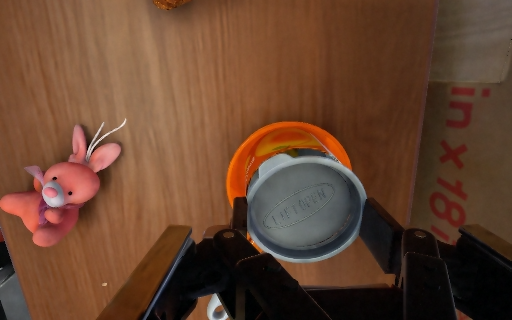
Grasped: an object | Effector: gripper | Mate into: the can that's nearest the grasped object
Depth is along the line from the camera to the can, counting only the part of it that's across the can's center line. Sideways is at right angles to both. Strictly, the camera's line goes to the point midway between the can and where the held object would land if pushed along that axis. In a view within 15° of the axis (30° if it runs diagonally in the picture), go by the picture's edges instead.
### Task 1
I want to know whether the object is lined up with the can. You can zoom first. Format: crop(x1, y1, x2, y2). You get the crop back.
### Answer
crop(220, 100, 390, 270)
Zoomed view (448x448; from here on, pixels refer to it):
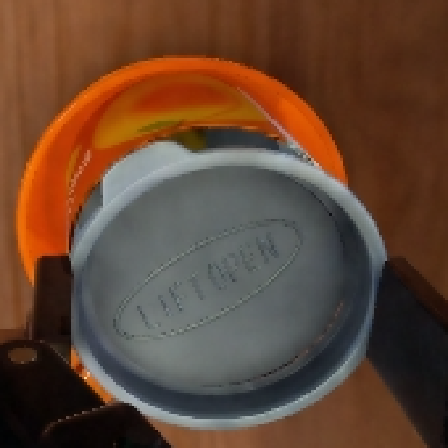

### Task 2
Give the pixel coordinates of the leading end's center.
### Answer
[217, 278]

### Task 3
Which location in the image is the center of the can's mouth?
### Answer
[207, 256]

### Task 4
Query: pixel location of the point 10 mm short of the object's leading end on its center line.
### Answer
[226, 304]

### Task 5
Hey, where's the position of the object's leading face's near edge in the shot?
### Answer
[166, 158]

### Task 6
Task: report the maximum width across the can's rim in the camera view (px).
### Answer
272

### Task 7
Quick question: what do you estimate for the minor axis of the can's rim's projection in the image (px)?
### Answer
243

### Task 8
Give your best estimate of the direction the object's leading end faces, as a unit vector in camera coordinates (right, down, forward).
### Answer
[-0.03, -0.38, 0.92]

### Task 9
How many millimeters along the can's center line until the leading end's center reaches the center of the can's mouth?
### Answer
12 mm

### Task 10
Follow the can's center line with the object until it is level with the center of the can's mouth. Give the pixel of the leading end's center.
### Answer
[207, 254]

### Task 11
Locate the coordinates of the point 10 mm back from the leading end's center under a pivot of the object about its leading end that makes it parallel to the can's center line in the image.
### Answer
[227, 300]

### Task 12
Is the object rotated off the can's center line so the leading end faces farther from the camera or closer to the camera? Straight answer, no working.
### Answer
closer

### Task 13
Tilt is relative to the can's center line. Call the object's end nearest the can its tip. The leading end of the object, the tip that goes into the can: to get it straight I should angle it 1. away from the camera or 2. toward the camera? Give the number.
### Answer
1

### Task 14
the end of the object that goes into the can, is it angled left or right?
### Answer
right

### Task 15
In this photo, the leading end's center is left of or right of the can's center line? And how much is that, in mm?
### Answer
0 mm

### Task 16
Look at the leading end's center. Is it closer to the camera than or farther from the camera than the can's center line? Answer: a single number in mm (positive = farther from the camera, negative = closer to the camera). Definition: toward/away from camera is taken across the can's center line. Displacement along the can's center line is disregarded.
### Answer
0

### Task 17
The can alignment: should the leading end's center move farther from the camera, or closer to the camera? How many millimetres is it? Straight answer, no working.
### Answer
0 mm

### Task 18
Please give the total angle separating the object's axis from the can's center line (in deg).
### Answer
5
